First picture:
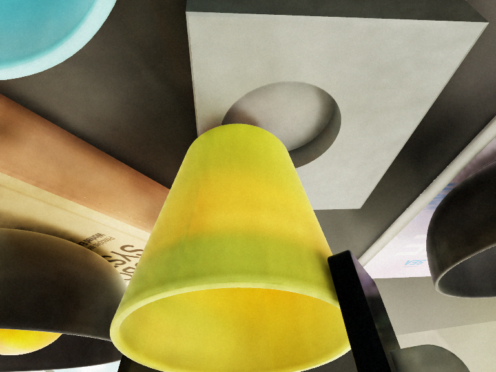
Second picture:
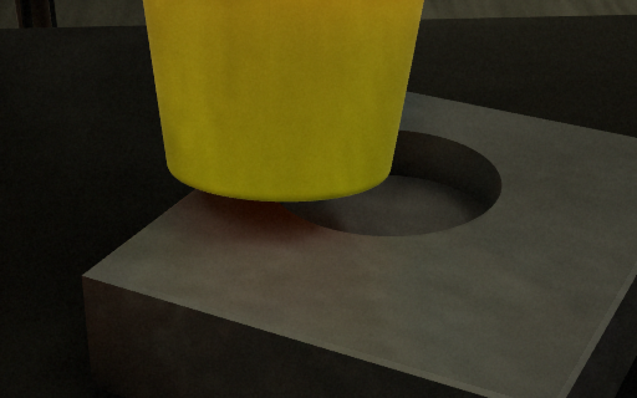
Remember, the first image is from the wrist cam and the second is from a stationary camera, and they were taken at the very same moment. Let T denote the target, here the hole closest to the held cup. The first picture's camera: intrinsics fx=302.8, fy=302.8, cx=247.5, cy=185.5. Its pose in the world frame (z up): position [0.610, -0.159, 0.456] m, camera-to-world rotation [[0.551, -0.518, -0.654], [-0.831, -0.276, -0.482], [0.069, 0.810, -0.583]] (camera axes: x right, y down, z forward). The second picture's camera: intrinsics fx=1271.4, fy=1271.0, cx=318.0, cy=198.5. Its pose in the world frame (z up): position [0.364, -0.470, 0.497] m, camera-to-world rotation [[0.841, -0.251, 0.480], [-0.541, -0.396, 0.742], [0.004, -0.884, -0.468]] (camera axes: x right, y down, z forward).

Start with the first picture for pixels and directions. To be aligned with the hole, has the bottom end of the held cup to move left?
no
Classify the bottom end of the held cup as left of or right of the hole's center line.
left
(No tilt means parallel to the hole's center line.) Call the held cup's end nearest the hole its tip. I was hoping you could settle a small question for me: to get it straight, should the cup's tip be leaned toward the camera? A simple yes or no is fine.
Yes
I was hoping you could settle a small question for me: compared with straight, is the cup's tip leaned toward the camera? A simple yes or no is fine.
No
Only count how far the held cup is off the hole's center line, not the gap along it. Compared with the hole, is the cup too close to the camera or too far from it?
Too far
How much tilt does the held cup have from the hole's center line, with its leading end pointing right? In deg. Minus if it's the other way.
+1
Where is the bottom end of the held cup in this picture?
x=237, y=168
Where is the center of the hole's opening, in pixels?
x=280, y=133
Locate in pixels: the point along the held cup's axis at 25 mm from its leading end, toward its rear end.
x=237, y=203
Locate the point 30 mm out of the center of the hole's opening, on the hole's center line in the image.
x=289, y=183
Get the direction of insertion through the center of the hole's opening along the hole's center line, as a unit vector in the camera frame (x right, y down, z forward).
[-0.07, -0.81, 0.58]
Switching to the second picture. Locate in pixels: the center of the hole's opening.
x=385, y=178
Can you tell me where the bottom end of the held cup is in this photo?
x=279, y=170
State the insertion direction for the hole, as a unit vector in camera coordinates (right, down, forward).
[0.00, 0.88, 0.47]
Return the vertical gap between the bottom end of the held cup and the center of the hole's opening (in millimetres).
6
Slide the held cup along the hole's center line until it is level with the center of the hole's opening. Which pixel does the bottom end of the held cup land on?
x=279, y=191
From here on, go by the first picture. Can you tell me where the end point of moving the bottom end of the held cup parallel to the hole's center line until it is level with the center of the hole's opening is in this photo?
x=237, y=159
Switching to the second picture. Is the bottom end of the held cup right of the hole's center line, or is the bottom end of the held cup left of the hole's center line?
left
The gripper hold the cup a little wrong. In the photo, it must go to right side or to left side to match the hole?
Right side
